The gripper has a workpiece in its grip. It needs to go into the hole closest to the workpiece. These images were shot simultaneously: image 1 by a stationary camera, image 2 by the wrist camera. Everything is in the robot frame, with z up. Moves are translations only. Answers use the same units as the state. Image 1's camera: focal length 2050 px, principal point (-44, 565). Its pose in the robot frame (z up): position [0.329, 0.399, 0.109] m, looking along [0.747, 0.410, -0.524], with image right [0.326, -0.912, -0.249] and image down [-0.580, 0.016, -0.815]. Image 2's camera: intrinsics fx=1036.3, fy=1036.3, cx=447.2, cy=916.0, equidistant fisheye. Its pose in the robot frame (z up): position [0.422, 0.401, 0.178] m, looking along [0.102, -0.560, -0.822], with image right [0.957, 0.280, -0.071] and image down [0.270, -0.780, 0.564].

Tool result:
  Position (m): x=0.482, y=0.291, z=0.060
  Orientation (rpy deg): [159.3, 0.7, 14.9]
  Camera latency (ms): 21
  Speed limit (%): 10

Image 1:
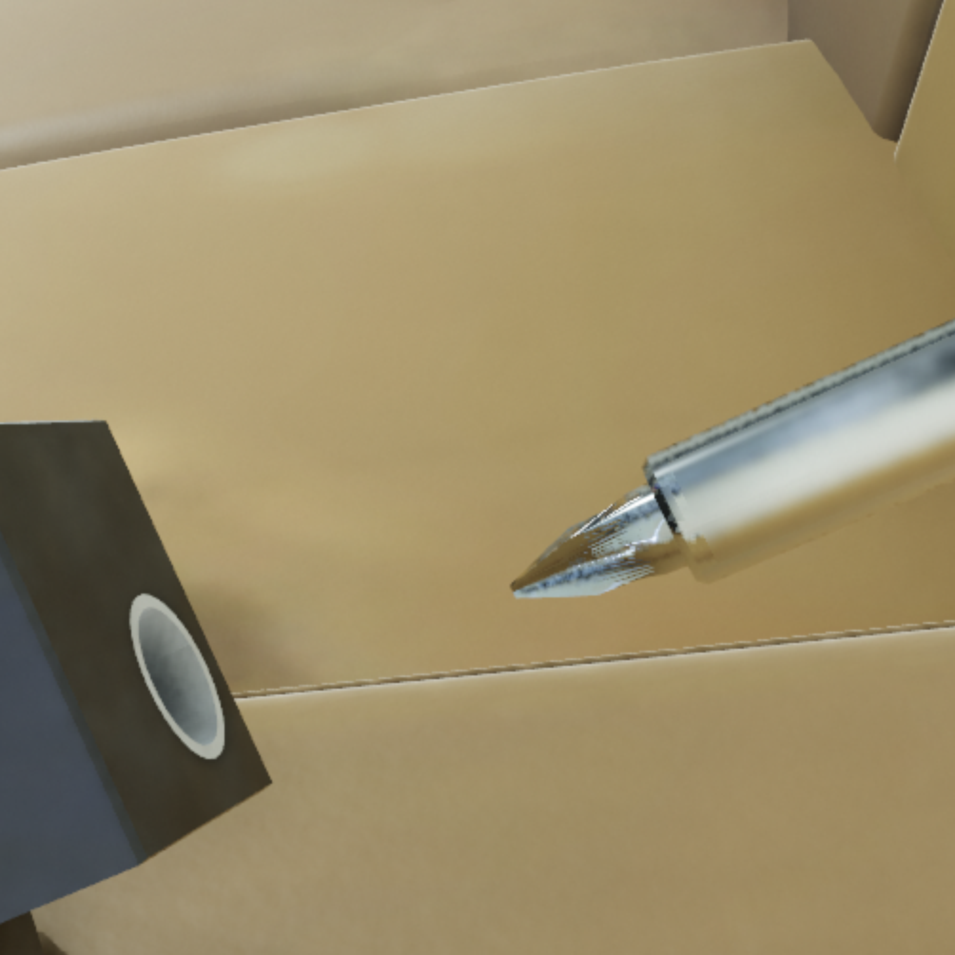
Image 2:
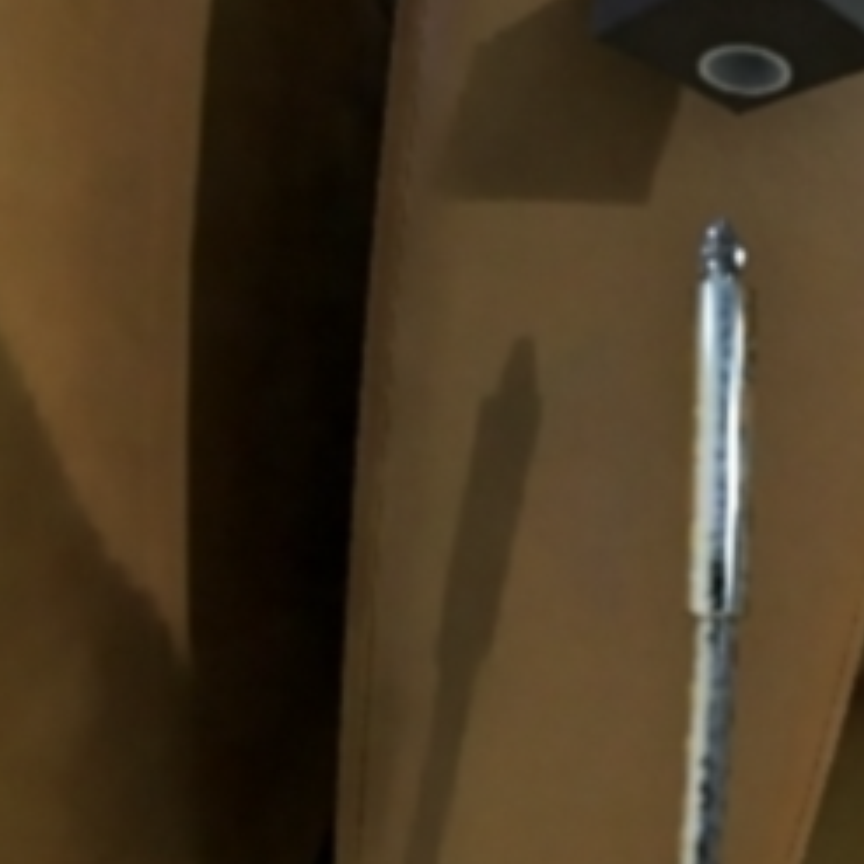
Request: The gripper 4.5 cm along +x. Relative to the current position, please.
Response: x=0.045, y=0.000, z=0.000
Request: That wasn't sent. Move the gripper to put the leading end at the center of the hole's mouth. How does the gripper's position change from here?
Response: x=-0.003, y=0.024, z=-0.005
